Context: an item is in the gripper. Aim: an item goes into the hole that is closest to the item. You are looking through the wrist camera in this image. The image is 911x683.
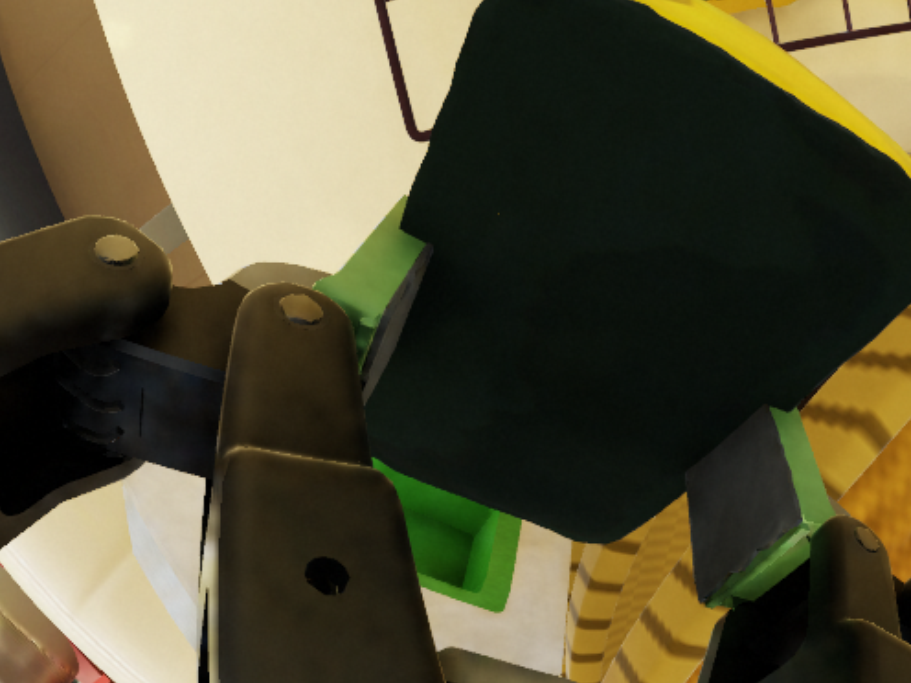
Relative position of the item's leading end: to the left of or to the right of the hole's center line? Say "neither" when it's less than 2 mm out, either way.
right
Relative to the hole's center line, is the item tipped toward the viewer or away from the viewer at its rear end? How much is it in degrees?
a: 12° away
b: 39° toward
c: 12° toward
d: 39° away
c
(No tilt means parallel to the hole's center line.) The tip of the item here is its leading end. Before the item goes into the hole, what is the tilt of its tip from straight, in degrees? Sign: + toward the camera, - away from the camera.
-12°
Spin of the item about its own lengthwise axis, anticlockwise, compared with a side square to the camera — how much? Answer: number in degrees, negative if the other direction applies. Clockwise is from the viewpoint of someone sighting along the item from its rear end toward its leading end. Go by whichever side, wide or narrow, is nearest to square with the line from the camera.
+17
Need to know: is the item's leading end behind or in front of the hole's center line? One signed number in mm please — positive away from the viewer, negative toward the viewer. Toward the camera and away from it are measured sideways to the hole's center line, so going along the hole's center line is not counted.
-1
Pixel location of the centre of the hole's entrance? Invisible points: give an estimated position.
[376, 496]
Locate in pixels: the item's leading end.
[484, 442]
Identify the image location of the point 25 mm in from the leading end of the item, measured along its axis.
[525, 389]
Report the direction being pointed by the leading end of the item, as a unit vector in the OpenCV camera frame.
[-0.40, 0.70, 0.58]
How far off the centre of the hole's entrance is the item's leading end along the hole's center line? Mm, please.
43 mm
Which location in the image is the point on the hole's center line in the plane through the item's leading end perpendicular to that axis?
[420, 404]
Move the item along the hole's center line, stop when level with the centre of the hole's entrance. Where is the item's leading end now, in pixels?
[430, 528]
